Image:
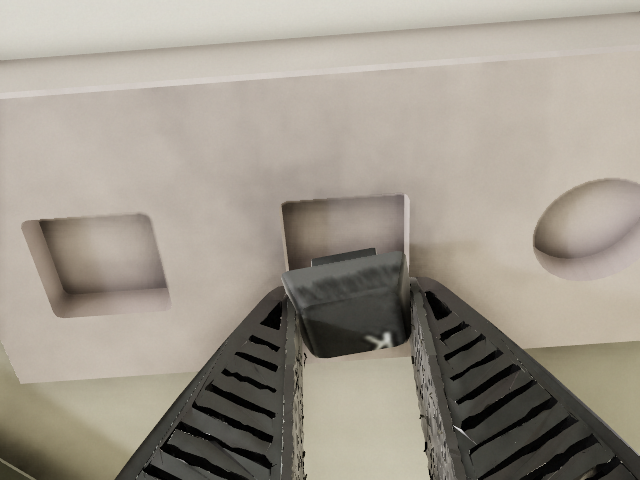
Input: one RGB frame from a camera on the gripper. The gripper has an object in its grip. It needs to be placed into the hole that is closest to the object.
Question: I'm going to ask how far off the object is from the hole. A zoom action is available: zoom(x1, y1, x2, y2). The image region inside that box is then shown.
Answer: zoom(230, 190, 460, 420)
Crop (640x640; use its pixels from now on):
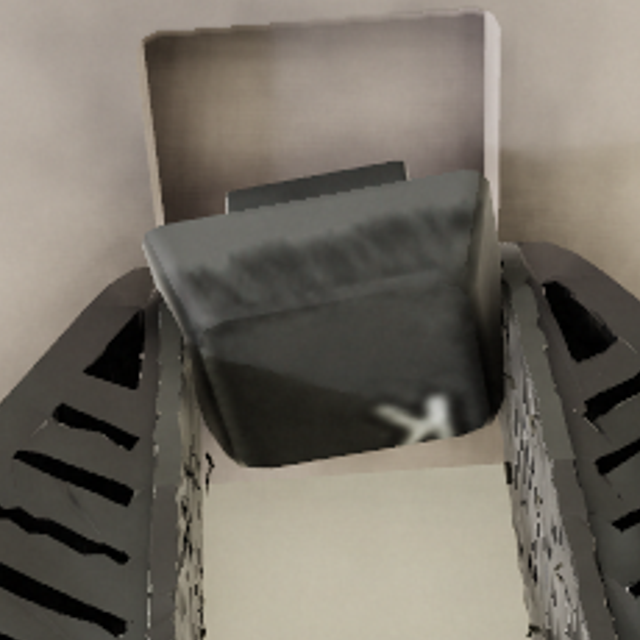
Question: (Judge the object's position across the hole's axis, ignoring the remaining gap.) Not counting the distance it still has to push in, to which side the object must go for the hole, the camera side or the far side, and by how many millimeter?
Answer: To the camera side, 2 mm.
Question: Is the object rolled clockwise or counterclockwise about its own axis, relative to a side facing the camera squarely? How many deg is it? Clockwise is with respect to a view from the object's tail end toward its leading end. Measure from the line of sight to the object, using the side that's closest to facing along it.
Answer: counterclockwise, 4.5°
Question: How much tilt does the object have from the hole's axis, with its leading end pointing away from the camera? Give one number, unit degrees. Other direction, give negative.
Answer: -9.0
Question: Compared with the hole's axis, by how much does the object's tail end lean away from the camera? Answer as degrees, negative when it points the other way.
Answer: 9.0
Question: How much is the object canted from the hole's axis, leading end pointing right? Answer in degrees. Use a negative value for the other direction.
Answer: -1.2
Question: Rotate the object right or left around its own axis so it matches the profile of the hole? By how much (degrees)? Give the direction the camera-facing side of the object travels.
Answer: right, 7.7°
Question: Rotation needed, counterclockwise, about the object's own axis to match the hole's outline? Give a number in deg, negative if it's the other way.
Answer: -7.7
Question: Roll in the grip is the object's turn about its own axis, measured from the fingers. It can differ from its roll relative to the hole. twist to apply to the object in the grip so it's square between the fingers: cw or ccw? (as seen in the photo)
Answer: cw
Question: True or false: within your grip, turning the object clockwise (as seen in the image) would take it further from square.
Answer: False
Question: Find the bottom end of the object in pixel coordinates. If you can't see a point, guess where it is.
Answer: (329, 236)
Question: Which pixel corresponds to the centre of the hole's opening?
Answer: (324, 167)
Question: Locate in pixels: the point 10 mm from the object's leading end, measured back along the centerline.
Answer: (347, 377)
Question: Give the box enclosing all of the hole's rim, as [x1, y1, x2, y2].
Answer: [132, 6, 500, 312]
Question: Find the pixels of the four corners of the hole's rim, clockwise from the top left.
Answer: (132, 33), (500, 6), (497, 288), (166, 312)
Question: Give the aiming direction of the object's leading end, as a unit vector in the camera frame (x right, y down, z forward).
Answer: [-0.07, -0.70, 0.71]
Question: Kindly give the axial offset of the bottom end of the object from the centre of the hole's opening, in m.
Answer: 0.004 m
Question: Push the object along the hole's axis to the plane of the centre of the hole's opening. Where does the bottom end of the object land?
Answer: (325, 195)
